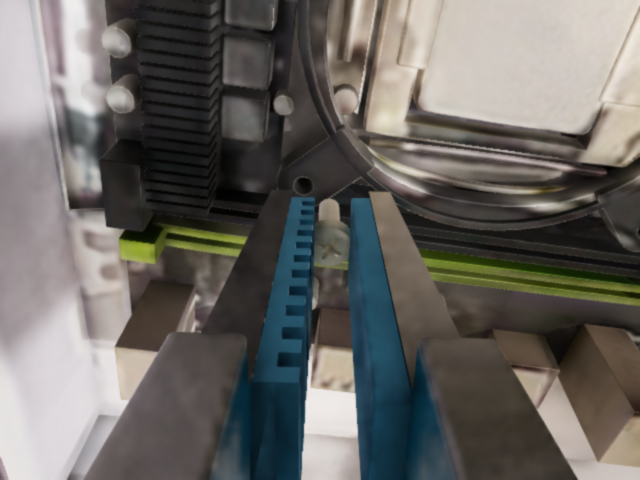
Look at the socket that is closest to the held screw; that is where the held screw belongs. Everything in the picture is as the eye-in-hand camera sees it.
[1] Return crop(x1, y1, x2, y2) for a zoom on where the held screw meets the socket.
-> crop(240, 140, 400, 300)
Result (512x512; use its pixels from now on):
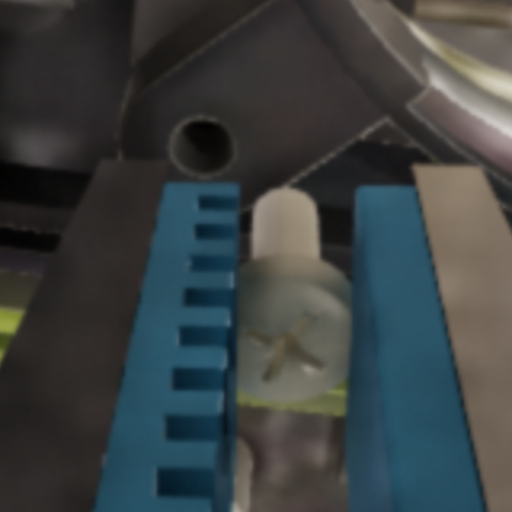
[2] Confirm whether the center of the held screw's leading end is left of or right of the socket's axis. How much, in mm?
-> right, 5.7 mm
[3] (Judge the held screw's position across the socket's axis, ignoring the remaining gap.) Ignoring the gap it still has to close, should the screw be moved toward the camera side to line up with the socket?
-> No
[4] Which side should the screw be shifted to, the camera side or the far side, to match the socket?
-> The far side, 2.7 mm.
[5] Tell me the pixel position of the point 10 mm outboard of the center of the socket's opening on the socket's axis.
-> [193, 218]
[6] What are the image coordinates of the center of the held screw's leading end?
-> [285, 213]
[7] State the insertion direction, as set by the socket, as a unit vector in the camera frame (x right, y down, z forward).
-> [0.03, -0.54, 0.84]
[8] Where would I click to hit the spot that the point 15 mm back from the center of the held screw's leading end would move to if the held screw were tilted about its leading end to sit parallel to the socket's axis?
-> [280, 349]
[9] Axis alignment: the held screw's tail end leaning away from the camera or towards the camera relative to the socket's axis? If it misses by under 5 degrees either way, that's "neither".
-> neither
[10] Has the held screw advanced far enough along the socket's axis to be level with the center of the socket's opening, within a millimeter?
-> no
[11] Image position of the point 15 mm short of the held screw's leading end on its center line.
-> [286, 345]
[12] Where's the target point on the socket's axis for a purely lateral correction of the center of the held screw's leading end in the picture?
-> [189, 243]
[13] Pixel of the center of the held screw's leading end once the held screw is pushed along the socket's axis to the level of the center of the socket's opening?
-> [288, 119]
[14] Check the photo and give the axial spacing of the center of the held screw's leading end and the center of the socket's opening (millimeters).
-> 13.2 mm
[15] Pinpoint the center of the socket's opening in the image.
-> [202, 147]
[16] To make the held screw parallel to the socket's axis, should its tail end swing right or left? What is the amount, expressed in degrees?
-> left, 1 degree
